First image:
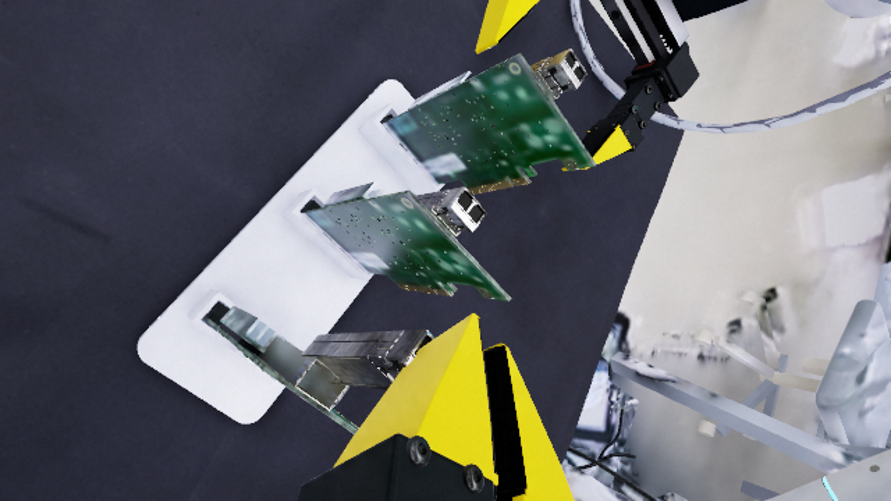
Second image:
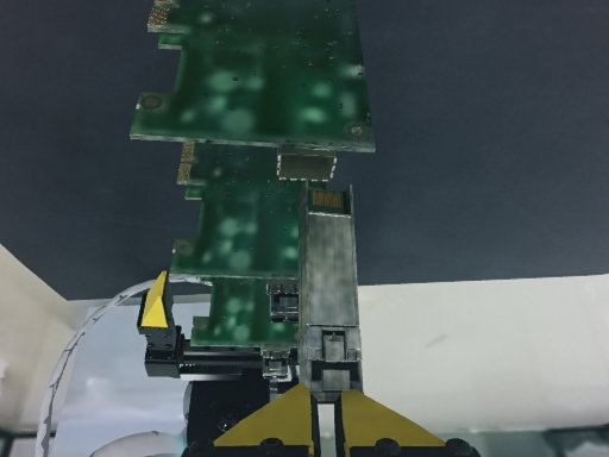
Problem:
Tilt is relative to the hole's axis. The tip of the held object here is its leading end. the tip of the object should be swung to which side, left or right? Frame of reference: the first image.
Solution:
right
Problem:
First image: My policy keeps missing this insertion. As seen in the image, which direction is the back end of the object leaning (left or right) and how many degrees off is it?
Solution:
Right, 7 degrees
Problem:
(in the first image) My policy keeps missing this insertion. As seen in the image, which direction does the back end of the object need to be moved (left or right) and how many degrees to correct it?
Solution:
Left, 7 degrees
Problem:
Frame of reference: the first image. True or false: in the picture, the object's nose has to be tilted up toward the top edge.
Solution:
True
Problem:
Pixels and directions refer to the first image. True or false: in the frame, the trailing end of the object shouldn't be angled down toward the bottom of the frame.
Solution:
False
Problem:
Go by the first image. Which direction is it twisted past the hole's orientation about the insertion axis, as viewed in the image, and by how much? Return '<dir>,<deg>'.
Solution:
clockwise,8
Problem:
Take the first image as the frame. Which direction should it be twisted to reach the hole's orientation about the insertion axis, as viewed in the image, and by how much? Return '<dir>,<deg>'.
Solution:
counterclockwise,8
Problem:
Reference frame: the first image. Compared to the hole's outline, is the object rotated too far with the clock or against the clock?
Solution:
with
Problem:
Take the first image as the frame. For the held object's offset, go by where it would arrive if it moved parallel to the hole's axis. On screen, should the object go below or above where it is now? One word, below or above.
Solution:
below
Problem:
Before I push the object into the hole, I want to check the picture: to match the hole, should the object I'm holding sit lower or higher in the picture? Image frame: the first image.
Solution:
lower
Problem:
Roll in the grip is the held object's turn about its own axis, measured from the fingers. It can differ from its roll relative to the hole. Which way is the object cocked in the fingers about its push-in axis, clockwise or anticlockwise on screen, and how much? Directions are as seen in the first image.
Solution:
clockwise, 15°
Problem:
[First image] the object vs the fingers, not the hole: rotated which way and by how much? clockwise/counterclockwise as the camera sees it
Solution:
clockwise, 15°
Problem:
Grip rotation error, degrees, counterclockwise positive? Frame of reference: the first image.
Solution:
-15°
